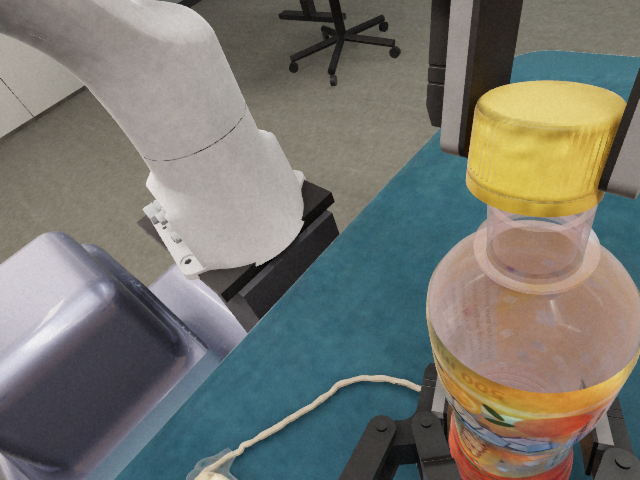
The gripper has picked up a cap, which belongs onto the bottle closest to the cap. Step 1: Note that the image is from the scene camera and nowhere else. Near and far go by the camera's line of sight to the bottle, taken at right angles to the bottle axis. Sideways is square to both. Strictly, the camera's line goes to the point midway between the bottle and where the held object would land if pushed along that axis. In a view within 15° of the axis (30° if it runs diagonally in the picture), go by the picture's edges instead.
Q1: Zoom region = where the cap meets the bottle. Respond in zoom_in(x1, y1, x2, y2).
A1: zoom_in(370, 50, 640, 320)
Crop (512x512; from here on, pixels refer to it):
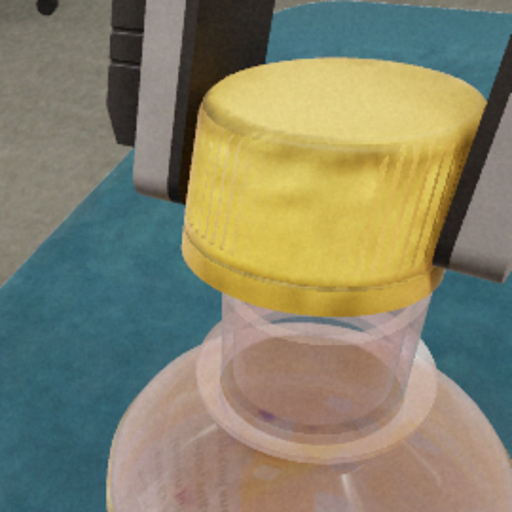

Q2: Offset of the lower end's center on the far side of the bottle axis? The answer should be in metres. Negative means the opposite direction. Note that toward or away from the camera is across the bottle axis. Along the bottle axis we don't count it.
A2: -0.0019

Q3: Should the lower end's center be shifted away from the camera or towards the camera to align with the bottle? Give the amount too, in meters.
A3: Away, 0.0019 m

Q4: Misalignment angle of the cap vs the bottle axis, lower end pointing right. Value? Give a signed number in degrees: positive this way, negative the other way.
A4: -4

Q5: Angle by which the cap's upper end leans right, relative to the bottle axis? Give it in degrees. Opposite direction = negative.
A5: 4

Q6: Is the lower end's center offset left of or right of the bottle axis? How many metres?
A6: Left, 0.0024 m

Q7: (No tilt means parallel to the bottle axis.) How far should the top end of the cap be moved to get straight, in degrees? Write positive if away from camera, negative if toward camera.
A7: -13°

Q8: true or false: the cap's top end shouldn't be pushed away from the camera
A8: true

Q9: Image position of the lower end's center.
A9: (306, 250)

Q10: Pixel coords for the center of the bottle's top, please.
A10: (323, 275)

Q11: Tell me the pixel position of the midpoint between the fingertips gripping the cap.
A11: (336, 160)

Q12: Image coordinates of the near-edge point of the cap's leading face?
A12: (298, 314)

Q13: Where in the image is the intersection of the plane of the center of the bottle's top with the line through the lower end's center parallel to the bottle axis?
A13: (302, 284)

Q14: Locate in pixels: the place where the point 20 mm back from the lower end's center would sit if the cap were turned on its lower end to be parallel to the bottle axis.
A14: (323, 116)
